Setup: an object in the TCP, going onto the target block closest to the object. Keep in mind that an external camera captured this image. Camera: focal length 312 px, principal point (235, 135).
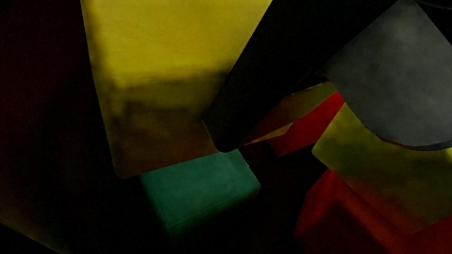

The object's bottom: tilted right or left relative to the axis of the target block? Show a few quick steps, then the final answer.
Bottom at (191, 105)
20 mm back along its center line: (207, 41)
If it were straight, that would be at (197, 36)
The difference has a component of 10.4 px right
At about 5.46 px/mm, that's 10.4 / 5.46 = 1.9 mm
Its top leans asin(1.9 / 20) = 5° that way, so its bottom points left
Answer: Left
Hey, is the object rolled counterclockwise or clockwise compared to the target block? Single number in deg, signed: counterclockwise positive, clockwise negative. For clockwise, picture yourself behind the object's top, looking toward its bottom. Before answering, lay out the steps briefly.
Across its bottom, its midline runs from (100, 123) to (263, 91)
Matched to the target block, that would run from (103, 129) to (260, 86)
So it's rolled about 5° clockwise
Answer: -5
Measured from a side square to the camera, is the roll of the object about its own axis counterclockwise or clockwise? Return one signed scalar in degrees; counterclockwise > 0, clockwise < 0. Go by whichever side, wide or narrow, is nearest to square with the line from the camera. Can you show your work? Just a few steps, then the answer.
Across its bottom, its midline runs from (100, 123) to (263, 91)
Square to the camera, that would run from (103, 82) to (271, 126)
So it's rolled about 32° counterclockwise
Answer: 32
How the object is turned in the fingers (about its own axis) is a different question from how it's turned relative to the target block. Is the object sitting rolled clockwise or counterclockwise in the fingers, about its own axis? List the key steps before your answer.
Across its bottom, its midline runs from (100, 123) to (263, 91)
Square in the fingers, that would run from (104, 132) to (258, 84)
So it's rolled about 7° clockwise
Answer: Clockwise
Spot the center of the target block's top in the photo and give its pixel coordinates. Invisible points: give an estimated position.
(194, 164)
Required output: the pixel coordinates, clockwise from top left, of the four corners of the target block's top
(125, 142), (216, 111), (263, 186), (165, 233)
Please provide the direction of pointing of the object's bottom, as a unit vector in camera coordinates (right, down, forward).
[-0.26, 0.51, 0.82]
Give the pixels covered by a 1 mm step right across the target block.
3.3
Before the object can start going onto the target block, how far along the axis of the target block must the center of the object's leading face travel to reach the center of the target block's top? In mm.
27.0 mm
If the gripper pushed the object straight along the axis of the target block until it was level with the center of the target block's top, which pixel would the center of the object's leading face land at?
(186, 161)
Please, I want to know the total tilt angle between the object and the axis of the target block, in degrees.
6°
